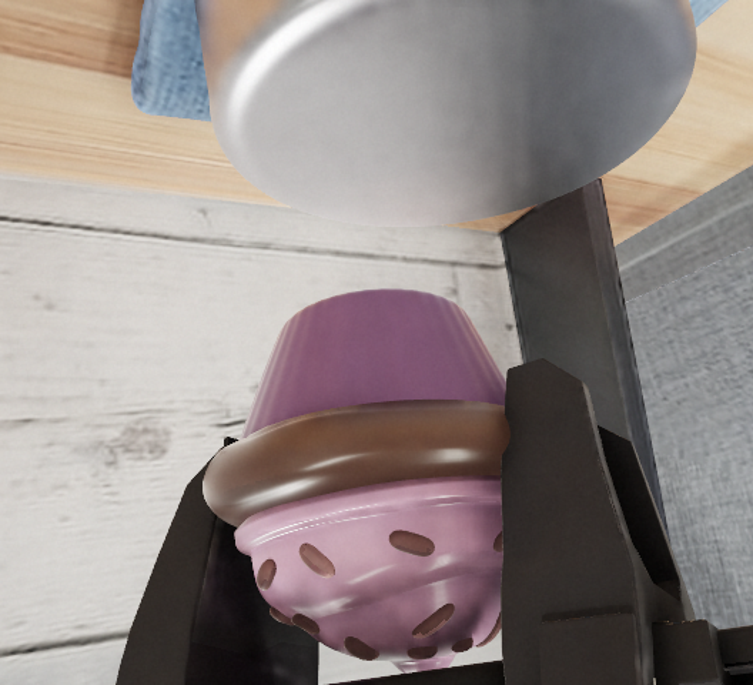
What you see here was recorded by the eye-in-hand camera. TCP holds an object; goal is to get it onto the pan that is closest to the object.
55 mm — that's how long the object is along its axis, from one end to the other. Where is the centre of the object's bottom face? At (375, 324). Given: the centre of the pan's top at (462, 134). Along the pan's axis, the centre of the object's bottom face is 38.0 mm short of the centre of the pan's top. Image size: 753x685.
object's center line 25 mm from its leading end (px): (388, 476)
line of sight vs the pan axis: 59.7 degrees
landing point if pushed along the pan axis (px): (348, 119)
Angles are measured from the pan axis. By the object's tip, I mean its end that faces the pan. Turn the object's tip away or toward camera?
toward
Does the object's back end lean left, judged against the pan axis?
yes
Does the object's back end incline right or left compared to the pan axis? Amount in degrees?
1.9 degrees left
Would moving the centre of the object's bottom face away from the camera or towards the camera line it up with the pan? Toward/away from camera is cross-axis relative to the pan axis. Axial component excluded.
away
